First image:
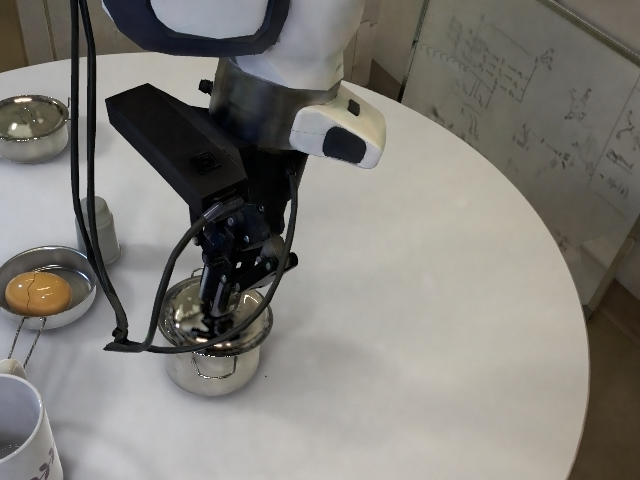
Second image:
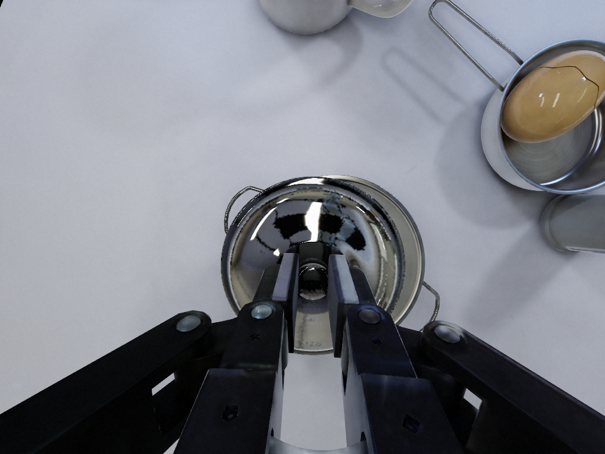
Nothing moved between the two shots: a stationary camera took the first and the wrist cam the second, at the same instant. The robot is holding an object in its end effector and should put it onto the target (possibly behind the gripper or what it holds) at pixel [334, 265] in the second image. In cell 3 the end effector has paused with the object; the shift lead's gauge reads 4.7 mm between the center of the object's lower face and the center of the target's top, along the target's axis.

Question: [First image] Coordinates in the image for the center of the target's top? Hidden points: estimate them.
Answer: (210, 312)
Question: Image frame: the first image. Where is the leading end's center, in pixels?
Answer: (219, 316)
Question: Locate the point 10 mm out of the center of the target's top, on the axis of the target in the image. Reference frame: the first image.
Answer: (210, 304)
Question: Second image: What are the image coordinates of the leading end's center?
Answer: (312, 270)
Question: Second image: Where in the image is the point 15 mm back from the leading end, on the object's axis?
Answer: (312, 280)
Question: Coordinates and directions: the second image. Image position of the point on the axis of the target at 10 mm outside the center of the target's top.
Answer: (336, 270)
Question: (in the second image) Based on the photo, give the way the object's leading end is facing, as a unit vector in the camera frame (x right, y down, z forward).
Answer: [0.03, -0.14, 0.99]
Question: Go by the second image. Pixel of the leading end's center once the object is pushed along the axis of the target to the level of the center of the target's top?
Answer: (312, 267)
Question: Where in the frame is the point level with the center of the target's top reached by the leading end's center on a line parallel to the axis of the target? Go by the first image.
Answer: (219, 319)
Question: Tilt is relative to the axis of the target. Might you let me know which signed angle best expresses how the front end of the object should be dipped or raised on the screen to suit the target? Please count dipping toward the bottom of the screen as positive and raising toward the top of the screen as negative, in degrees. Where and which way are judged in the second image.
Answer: +3°
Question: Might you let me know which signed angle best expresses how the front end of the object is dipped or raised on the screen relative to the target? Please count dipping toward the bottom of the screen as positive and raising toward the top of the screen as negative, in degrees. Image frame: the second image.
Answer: -3°
